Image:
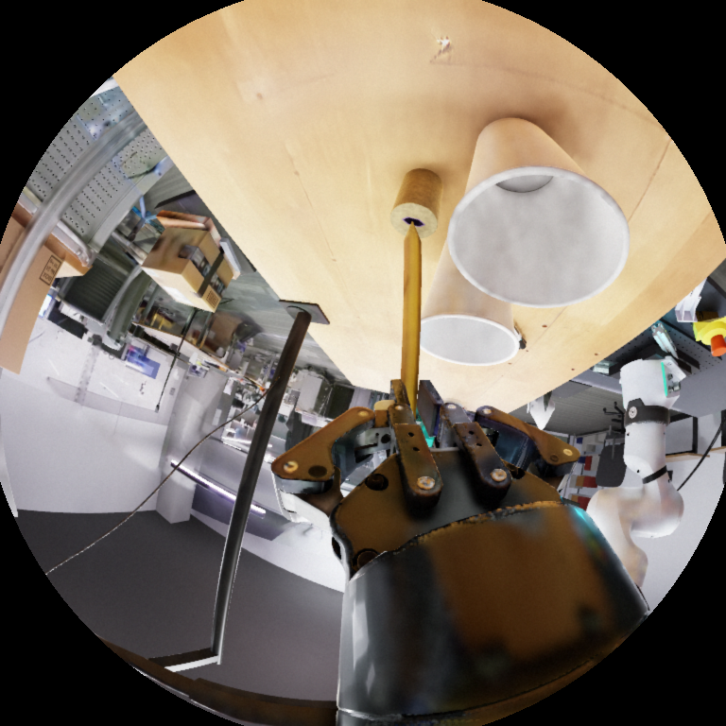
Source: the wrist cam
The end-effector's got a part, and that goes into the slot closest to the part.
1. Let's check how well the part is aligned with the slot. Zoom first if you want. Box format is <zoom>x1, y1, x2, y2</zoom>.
<zoom>360, 180, 460, 280</zoom>
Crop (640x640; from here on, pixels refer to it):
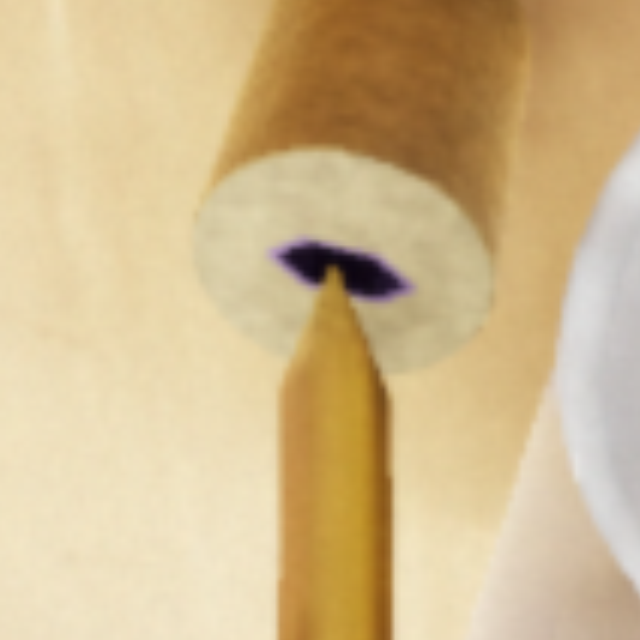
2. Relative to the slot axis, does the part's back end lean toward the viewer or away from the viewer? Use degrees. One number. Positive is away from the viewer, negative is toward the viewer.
22
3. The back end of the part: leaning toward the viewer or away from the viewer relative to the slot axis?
Away
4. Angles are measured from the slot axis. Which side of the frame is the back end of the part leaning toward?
Right
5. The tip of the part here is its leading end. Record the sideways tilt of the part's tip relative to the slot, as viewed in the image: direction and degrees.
Left, 13°
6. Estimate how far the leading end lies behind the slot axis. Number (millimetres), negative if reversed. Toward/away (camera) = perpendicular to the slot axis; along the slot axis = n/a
-2.9
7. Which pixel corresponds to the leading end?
[333, 268]
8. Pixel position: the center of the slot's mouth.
[341, 270]
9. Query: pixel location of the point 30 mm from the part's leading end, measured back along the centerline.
[335, 517]
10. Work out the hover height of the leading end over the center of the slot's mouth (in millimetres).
3.5 mm
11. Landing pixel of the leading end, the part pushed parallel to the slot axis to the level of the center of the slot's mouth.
[338, 250]
